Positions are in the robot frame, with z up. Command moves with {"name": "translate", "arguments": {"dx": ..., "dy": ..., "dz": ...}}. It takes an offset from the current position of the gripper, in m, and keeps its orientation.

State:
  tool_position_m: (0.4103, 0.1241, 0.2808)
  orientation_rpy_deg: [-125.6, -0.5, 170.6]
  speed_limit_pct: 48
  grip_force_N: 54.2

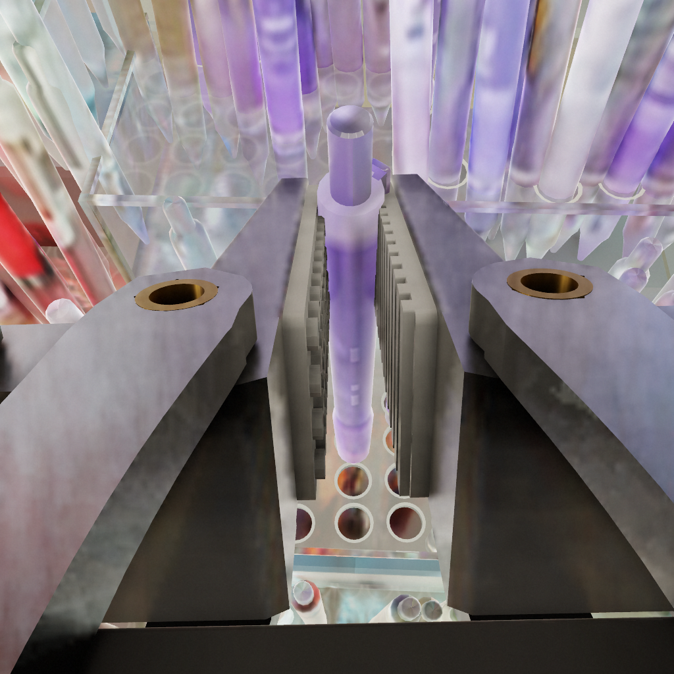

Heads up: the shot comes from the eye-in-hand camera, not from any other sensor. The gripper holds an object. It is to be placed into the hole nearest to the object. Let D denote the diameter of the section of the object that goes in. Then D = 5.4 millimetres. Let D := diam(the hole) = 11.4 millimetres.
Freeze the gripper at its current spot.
{"name": "translate", "arguments": {"dx": 0.0000, "dy": 0.0000, "dz": 0.0000}}
